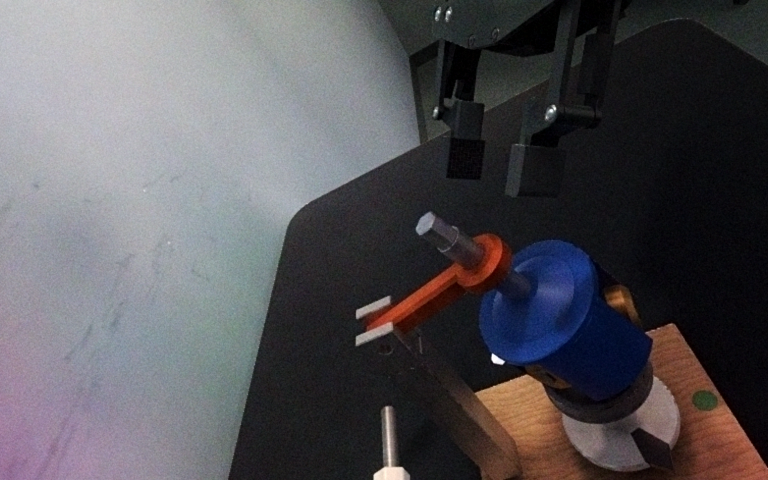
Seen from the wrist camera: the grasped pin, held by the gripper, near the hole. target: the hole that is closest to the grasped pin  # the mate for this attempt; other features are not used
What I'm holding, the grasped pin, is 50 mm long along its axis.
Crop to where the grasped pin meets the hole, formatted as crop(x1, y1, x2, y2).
crop(320, 290, 510, 480)
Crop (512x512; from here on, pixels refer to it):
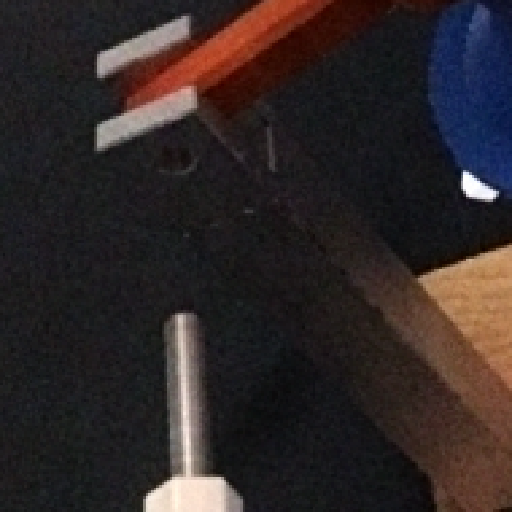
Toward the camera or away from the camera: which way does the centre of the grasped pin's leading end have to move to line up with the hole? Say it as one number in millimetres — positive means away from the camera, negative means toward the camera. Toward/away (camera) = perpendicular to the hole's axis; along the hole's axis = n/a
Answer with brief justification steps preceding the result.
Leading end at (183, 319), hole at (175, 161)
Gap along the axis ≈ 25.6 mm
Pushed straight in, it lands at (178, 187)
Its miss has a component of 26.7 px away from the camera
Scale that way ≈ 3.57 px/mm
Offset = 26.7 / 3.57 = 7.5 mm
Answer: -7.5
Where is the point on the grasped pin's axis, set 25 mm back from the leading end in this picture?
(192, 473)
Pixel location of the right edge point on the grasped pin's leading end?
(202, 318)
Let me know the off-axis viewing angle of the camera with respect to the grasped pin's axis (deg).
59 degrees
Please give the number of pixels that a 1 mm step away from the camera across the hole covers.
3.6
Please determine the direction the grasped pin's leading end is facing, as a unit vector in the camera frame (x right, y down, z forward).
[-0.04, -0.64, 0.76]
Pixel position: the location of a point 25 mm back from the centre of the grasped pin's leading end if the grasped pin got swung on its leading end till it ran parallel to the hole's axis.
(189, 472)
